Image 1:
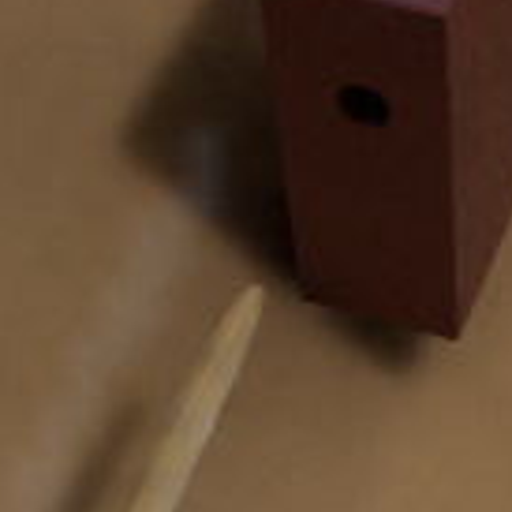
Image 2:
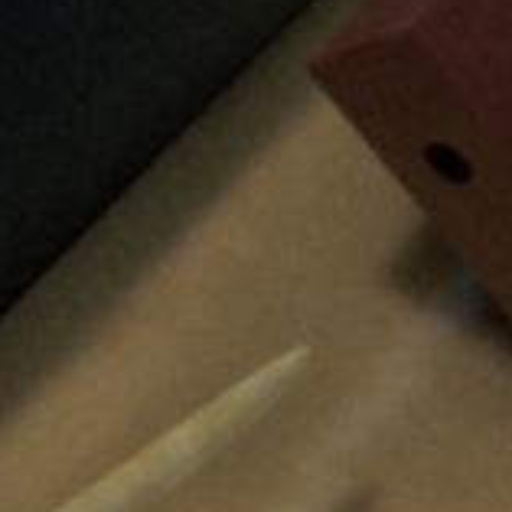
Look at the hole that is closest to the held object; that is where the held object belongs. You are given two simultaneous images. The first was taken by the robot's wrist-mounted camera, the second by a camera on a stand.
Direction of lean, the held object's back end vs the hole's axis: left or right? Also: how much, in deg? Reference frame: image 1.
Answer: 0 degrees
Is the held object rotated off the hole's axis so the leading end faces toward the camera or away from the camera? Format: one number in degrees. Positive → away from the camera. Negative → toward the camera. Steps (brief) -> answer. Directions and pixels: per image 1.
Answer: If it were straight, the held object would be seen about 58° from end-on
It's seen about 42° from end-on
Its back end leans 58 - 42 = 16° toward the camera, so its leading end points away from the camera
=> 16
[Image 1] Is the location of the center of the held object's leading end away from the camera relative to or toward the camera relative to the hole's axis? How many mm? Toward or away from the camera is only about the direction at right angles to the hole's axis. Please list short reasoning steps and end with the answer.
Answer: Image 1: leading end at [256, 289], hole at [363, 105]
Image 2: leading end at [310, 351], hole at [447, 163]
Let g be the gap along the axis, d the offset away from image 1's camera, and s the offset to the right in image 1
s ≈ -1.7 mm
In image 1 it looks 27.8 mm out along the axis: 0.79 g + 0.62 d = 27.8
In image 2 it looks 1.4 mm across the axis (right is positive): 0.69 d + 0.73 s = 1.4
Solving: g = 32.2 mm, d = 3.8 mm
=> away, 3.8 mm
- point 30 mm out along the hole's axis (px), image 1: [282, 267]
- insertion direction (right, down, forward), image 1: [0.40, -0.78, 0.48]
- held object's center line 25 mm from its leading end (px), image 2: [163, 464]
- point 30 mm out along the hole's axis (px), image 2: [319, 324]
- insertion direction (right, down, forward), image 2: [0.59, -0.61, 0.53]
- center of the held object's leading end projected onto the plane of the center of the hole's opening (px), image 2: [446, 180]
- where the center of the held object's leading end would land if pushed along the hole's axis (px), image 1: [344, 115]
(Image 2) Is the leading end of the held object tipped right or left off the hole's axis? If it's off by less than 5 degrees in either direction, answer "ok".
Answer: right
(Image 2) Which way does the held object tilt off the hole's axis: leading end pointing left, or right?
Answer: right
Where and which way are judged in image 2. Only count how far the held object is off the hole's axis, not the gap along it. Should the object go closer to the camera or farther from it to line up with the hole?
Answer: Closer
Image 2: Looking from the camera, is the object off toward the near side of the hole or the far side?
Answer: Far side
